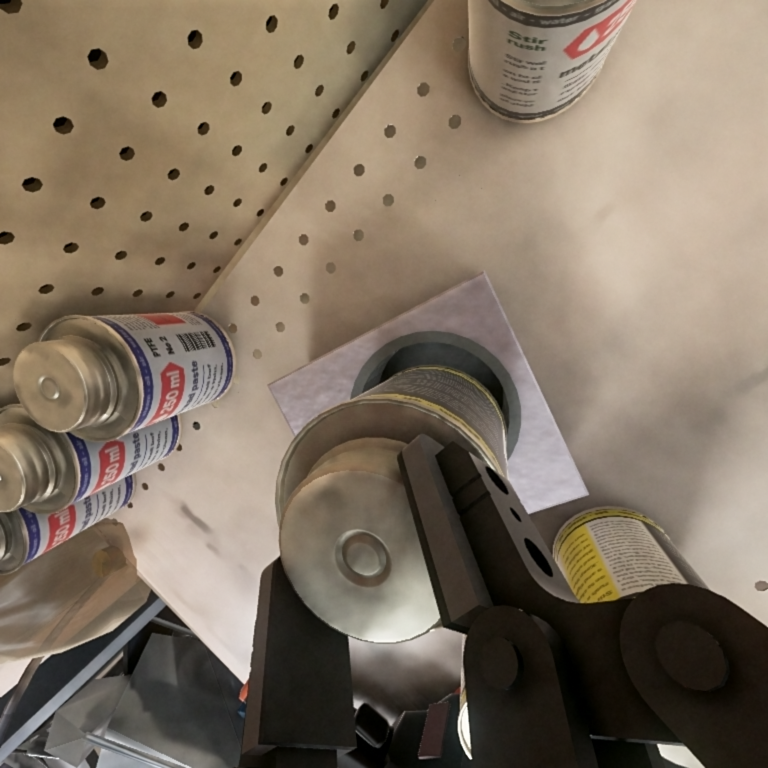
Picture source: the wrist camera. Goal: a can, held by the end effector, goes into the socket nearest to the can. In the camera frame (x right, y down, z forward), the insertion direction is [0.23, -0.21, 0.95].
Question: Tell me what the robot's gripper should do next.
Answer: Tilt the can's back end 4° right and 2° farther from the camera, pivoting on its leading end. Move the can 3.3 mm left and 5.5 mm closer to the camera. Then push it straight in.

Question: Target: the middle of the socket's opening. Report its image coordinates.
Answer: (431, 416)

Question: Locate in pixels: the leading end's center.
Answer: (432, 435)

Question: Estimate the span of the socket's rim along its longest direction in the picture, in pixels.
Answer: 152

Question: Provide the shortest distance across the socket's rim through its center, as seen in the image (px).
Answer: 142

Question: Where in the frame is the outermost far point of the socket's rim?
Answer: (408, 481)

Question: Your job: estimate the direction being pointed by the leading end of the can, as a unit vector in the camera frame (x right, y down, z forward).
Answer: [0.28, -0.15, 0.95]

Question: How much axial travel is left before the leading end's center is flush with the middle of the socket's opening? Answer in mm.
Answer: 8.3 mm

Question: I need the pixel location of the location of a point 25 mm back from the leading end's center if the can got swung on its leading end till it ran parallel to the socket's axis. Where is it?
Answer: (425, 456)

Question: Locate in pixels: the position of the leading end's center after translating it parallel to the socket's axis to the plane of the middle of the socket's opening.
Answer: (434, 429)
